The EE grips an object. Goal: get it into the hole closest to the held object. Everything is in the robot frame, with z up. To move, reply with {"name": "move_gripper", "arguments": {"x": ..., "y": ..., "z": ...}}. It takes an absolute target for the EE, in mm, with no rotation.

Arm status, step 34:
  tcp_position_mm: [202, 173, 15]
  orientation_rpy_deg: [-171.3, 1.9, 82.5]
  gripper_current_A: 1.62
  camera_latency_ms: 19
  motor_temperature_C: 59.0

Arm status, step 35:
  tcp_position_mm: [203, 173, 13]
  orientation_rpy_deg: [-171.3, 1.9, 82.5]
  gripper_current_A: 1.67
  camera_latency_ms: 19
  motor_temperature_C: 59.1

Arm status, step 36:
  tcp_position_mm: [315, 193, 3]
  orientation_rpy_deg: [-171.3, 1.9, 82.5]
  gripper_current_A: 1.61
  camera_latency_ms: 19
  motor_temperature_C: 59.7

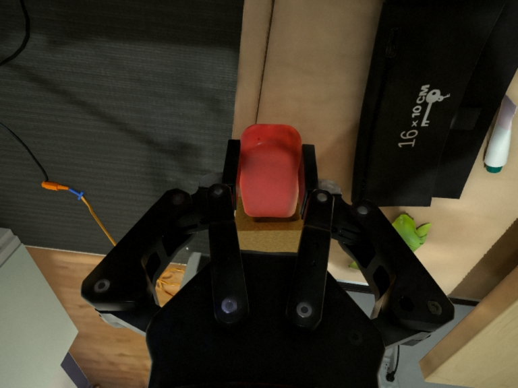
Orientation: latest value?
[-171.3, 1.9, 82.5]

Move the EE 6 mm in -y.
{"name": "move_gripper", "arguments": {"x": 315, "y": 187, "z": 3}}

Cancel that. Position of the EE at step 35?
[203, 173, 13]
